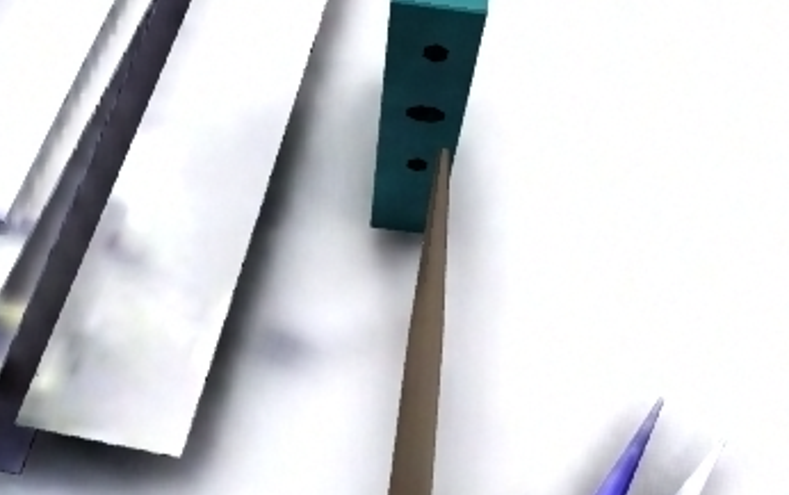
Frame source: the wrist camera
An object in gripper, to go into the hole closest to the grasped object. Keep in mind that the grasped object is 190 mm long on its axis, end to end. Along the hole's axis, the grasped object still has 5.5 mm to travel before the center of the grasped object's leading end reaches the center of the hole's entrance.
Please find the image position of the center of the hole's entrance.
(425, 114)

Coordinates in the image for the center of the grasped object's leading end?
(443, 152)

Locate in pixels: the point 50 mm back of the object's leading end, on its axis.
(417, 425)

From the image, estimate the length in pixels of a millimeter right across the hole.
5.6

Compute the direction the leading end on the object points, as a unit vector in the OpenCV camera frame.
[0.10, -0.88, 0.47]

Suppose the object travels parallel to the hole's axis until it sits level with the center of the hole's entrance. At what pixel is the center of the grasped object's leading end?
(446, 127)

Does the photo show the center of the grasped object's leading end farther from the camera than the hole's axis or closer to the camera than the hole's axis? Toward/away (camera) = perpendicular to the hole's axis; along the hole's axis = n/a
farther

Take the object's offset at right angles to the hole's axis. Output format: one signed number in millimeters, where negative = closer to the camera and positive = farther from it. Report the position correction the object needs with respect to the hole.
-3

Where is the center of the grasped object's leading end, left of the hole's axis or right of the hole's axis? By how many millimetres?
right, 4 mm

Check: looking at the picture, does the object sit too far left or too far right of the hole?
Too far right

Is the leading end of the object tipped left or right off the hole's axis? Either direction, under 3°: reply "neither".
neither

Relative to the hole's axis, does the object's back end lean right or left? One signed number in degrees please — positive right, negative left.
0
